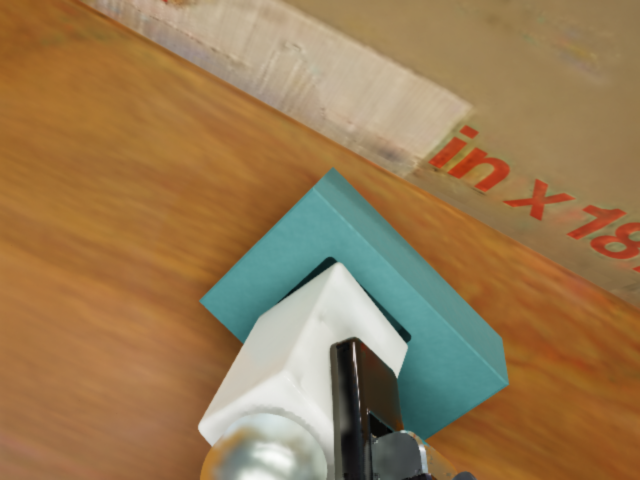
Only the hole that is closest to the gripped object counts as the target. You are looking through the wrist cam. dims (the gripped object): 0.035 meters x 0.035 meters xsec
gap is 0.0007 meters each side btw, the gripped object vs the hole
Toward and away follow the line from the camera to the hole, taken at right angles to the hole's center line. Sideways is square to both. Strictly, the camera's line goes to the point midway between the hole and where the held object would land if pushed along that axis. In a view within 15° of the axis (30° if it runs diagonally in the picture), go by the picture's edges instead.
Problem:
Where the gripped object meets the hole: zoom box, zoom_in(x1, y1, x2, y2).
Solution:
zoom_in(150, 140, 490, 480)
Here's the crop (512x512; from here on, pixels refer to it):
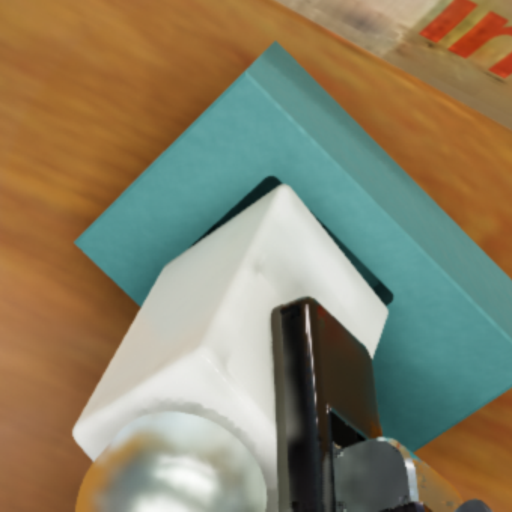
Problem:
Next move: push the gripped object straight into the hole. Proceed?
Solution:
Not yet. Turn the gripped object 7° counterclockwise, as seen from its back end. Then guide it straight in.
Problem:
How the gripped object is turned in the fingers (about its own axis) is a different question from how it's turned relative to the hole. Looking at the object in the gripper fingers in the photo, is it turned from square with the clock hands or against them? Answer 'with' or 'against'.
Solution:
against
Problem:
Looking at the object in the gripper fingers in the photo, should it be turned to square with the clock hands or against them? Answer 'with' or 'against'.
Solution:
with
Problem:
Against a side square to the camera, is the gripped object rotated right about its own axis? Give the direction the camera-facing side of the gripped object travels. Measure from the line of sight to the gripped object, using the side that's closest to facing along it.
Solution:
Yes
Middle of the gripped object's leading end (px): (274, 288)
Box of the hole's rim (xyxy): [157, 172, 397, 391]
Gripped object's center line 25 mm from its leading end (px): (245, 350)
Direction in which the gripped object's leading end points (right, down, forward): [0.23, -0.31, 0.92]
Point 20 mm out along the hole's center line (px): (252, 336)
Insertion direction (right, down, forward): [0.22, -0.32, 0.92]
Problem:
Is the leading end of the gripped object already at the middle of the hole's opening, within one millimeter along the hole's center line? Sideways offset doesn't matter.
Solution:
Yes
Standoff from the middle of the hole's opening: 0.6 mm
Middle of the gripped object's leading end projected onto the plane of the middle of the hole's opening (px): (274, 286)
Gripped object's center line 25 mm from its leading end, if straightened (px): (246, 352)
